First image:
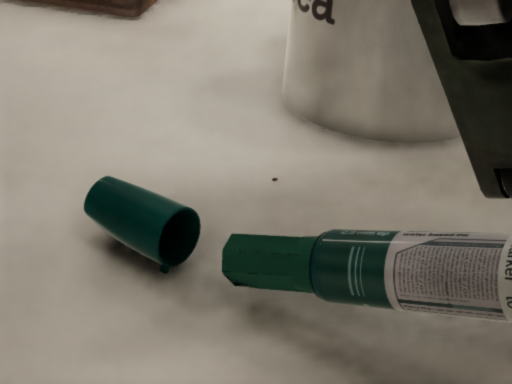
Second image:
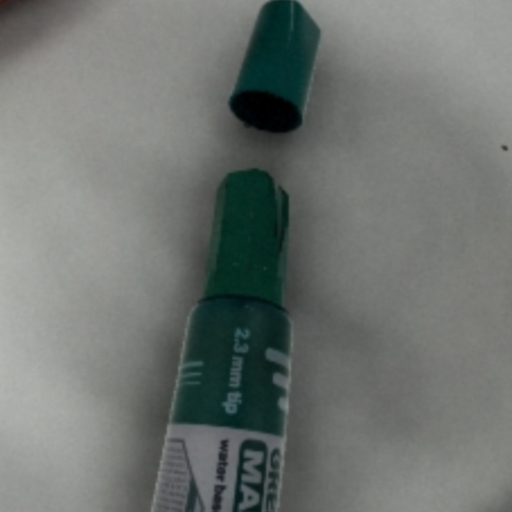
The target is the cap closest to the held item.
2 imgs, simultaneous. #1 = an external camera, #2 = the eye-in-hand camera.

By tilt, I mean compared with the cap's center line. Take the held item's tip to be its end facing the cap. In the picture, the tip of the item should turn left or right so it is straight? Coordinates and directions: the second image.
right
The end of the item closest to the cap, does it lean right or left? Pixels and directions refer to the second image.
It leans left.
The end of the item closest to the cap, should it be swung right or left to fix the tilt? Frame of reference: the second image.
It should be swung right.
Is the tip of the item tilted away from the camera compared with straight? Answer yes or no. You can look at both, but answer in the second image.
yes
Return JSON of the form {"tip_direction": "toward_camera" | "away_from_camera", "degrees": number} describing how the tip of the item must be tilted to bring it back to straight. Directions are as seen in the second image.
{"tip_direction": "toward_camera", "degrees": 16}
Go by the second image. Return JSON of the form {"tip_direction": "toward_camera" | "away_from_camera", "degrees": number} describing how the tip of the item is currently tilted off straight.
{"tip_direction": "away_from_camera", "degrees": 16}
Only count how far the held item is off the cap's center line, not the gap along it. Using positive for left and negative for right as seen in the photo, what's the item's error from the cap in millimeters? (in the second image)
-2.5 mm
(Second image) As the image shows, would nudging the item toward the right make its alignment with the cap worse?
Yes
